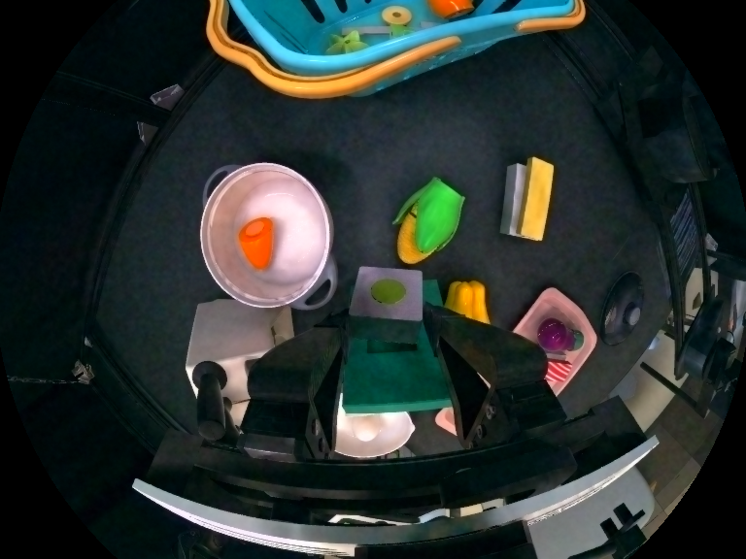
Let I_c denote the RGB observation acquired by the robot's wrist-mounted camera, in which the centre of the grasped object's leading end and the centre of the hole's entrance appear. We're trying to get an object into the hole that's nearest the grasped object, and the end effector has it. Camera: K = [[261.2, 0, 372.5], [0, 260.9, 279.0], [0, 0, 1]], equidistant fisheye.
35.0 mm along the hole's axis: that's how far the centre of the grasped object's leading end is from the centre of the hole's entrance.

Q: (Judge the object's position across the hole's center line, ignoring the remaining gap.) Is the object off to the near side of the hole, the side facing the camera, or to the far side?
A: near
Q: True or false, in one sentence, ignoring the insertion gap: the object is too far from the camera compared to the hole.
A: False, it is not too far from the camera.
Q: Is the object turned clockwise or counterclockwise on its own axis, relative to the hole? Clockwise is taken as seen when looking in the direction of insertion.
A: Clockwise
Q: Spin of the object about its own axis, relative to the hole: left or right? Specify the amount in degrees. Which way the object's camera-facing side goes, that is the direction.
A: Left, 8°
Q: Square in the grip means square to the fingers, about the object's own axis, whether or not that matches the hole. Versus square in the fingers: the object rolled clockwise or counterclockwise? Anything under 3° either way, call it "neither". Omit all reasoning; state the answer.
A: Clockwise
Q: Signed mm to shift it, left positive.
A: -1.7 mm
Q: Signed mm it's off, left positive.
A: 1.7 mm
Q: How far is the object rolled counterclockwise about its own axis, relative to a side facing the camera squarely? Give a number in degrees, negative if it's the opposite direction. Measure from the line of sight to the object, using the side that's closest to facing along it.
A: -3
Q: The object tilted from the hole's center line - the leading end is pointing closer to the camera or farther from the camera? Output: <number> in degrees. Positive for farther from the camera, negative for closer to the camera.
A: 1
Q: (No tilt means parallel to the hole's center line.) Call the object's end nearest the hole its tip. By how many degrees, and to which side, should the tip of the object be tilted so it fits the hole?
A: 4° to the right
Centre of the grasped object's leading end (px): (387, 315)
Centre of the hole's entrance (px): (390, 330)
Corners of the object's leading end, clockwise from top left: (361, 290), (418, 295), (417, 344), (351, 338)
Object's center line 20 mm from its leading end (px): (388, 292)
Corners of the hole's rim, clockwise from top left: (365, 312), (413, 308), (419, 350), (365, 353)
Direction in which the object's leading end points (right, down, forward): [0.02, 0.73, 0.69]
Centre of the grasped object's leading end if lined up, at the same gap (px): (388, 297)
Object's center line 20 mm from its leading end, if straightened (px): (385, 292)
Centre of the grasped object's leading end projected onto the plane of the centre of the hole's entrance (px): (389, 347)
